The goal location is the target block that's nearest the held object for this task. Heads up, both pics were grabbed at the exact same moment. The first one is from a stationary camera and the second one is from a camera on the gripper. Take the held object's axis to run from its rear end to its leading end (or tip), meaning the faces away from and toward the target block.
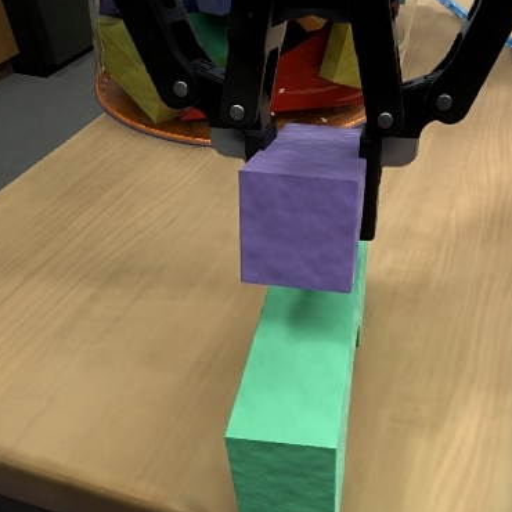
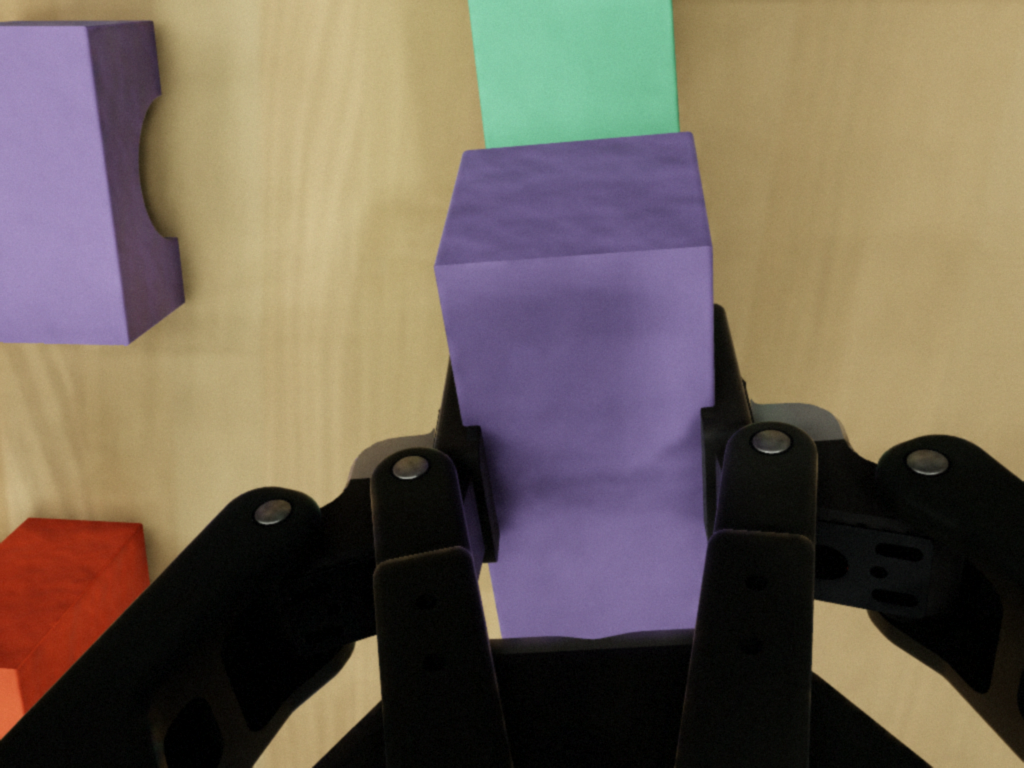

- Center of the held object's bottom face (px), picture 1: x=312, y=245
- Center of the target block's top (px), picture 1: x=313, y=288
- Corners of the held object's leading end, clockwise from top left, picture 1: x=284, y=209, x=368, y=218, x=351, y=294, x=240, y=282
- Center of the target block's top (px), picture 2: x=596, y=302
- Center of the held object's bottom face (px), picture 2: x=593, y=336
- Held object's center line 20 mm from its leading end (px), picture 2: x=592, y=403
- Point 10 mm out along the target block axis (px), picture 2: x=595, y=317
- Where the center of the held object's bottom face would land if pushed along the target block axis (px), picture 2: x=595, y=302
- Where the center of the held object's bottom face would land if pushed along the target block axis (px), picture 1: x=313, y=288
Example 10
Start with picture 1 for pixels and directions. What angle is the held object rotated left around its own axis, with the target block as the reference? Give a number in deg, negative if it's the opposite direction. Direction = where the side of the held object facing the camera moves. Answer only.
1
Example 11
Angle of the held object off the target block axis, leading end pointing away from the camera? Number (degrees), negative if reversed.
-15
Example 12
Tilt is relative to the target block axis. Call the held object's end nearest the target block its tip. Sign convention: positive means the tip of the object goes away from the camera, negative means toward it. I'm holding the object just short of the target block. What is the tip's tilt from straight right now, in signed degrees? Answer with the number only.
-15
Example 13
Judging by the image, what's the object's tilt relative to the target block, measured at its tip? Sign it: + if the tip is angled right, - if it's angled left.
-3°
